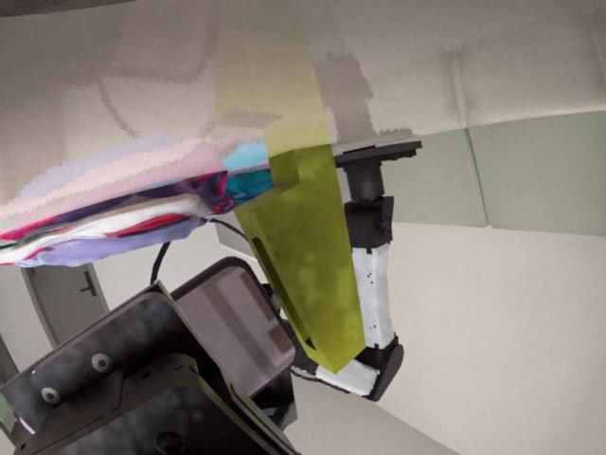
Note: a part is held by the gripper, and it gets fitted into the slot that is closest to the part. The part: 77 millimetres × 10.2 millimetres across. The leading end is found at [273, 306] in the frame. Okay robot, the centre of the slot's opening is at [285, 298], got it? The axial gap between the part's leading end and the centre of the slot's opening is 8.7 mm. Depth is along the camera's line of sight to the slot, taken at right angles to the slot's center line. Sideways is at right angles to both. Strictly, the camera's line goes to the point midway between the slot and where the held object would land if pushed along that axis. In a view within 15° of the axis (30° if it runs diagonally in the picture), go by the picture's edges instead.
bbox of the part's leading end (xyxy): [240, 256, 302, 350]
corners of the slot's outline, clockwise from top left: [249, 236], [260, 238], [317, 351], [305, 343]
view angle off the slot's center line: 73.8°
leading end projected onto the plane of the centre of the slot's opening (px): [285, 298]
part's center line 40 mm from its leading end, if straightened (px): [213, 347]

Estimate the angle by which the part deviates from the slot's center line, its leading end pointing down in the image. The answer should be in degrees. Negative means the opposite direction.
-1.8

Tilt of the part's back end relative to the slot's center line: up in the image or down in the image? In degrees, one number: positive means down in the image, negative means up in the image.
1.8

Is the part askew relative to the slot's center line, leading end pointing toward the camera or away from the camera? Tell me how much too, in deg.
toward, 2.1°

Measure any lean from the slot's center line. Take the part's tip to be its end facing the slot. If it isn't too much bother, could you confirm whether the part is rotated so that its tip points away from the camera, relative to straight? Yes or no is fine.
No

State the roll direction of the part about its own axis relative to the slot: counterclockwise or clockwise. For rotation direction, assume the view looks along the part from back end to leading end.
counterclockwise
